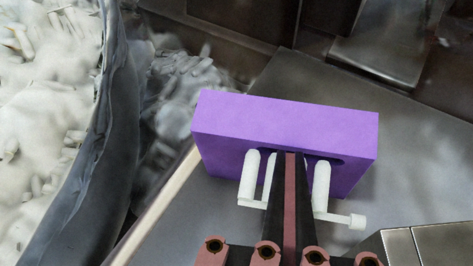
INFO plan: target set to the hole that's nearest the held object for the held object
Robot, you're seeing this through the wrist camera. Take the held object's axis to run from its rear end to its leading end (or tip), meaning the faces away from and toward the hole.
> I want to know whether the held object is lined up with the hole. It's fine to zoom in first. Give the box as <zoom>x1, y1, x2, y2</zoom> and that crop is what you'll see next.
<zoom>180, 46, 400, 266</zoom>
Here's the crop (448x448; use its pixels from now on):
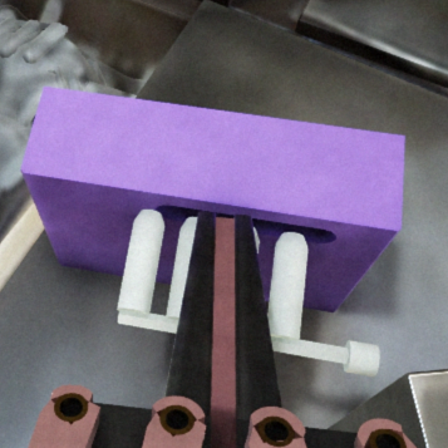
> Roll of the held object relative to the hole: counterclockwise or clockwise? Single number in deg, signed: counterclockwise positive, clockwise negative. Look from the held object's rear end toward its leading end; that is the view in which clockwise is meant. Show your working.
Across its leading end, its midline runs from (138, 211) to (306, 238)
Matched to the hole, that would run from (138, 211) to (306, 237)
So it's rolled about 1° clockwise
Answer: -1
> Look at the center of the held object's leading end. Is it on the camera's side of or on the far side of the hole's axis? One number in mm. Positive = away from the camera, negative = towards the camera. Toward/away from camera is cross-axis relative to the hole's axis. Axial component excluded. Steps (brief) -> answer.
Leading end at (221, 224), hole at (244, 224)
Gap along the axis ≈ 0.6 mm
Pushed straight in, it lands at (221, 222)
Its miss has a component of 1.5 px away from the camera
Scale that way ≈ 1.38 px/mm
Offset = 1.5 / 1.38 = 1.1 mm
Answer: 1.1
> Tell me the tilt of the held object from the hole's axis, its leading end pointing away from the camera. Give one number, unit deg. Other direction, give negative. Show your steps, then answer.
If it were straight, the held object would be seen about 68° from end-on
It's seen about 71° from end-on
Its rear end leans 71 - 68 = 3° away from the camera, so its leading end points towards the camera
Answer: -3
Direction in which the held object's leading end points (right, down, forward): [0.19, -0.91, 0.36]
